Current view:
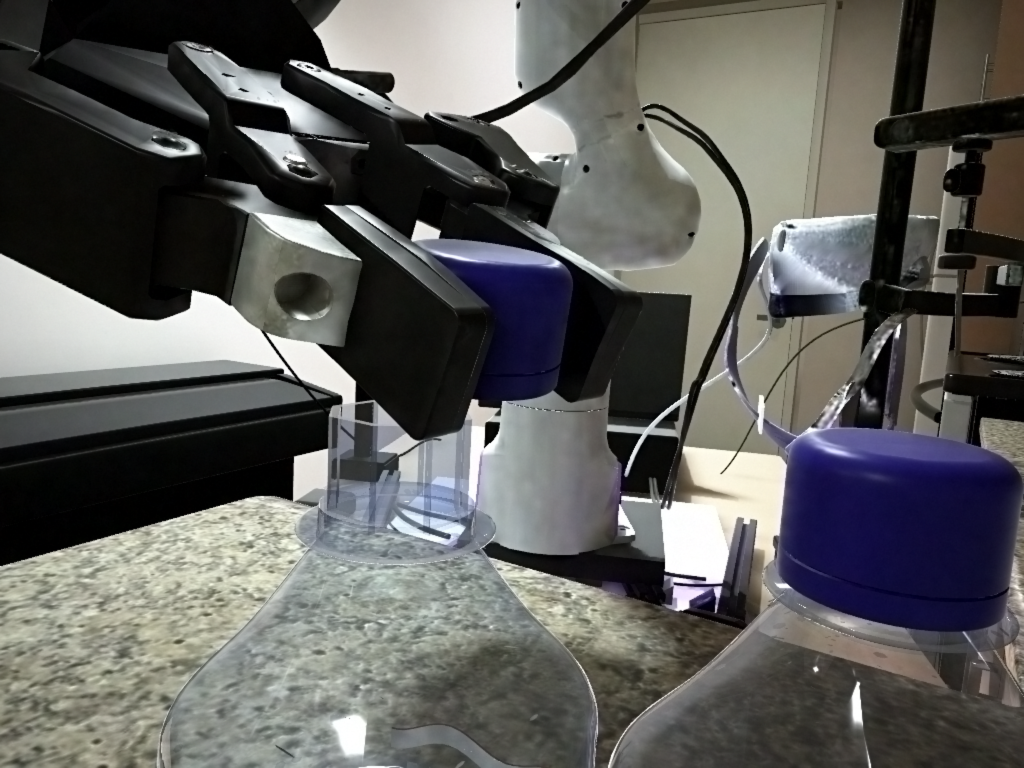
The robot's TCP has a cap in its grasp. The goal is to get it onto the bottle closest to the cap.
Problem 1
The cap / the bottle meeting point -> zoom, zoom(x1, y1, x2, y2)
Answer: zoom(300, 210, 700, 610)
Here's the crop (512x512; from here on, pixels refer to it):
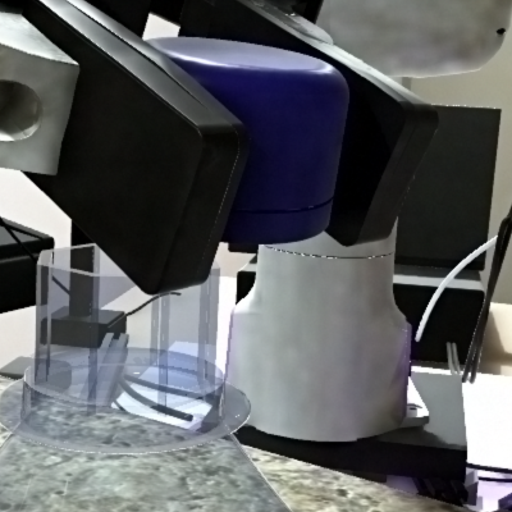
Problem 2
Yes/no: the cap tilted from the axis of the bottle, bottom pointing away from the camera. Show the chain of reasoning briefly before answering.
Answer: If it were straight, the cap would be seen about 83° from end-on
It's seen about 74° from end-on
Its back end leans 83 - 74 = 9° towards the camera, so its bottom points away from the camera
Answer: Yes
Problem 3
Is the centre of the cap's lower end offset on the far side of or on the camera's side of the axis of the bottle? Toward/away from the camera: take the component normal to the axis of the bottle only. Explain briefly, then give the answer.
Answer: Bottom at (219, 207), bottle at (129, 258)
Gap along the axis ≈ 6.3 mm
Pushed straight on, it lands at (217, 254)
Its miss has a component of 7.3 px away from the camera
Scale that way ≈ 1.36 px/mm
Offset = 7.3 / 1.36 = 5.4 mm
Answer: Far side
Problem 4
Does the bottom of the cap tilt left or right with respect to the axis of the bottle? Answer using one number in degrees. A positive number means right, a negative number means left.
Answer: -4
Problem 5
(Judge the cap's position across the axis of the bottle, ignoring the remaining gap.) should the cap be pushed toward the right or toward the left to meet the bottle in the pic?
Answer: toward the left
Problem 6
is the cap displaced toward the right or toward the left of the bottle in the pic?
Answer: toward the right
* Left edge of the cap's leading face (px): (108, 195)
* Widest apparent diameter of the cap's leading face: 221 px
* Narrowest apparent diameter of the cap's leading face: 63 px
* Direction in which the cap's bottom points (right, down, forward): [-0.14, 0.95, 0.29]
